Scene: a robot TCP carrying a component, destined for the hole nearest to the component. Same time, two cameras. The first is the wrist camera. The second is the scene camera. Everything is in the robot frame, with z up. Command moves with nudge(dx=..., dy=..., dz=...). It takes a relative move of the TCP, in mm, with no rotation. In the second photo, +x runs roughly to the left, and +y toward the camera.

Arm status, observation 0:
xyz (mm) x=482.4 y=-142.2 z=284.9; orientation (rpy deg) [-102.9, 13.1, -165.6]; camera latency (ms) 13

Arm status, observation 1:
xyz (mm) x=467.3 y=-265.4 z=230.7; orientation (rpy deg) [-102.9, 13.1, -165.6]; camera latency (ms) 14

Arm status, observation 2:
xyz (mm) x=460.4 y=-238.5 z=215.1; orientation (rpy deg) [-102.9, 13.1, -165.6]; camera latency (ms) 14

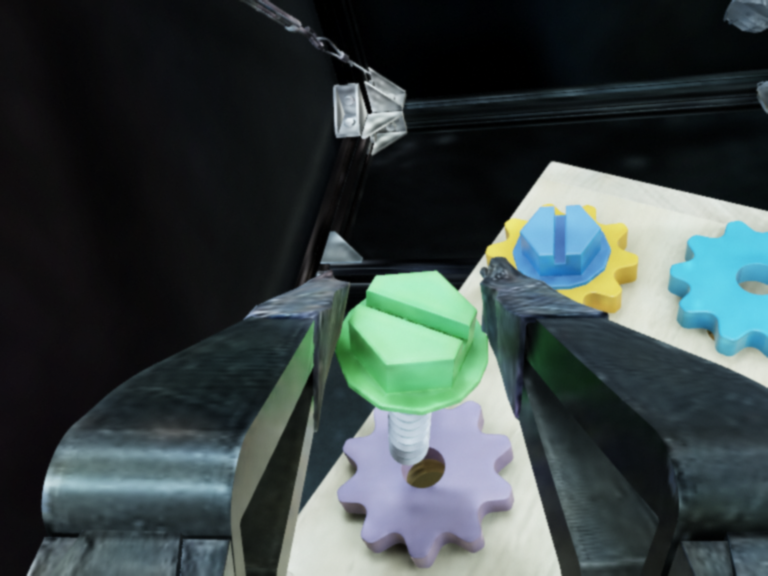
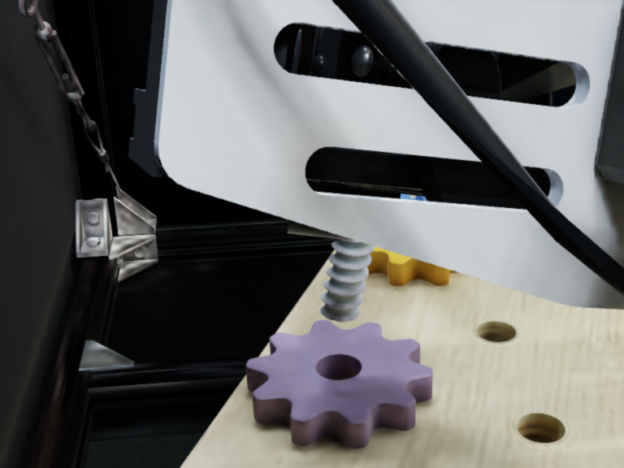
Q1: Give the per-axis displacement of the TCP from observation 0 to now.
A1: x=-22.0 y=-96.3 z=-69.8
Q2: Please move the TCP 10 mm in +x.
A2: nudge(dx=10.0, dy=0.0, dz=0.0)
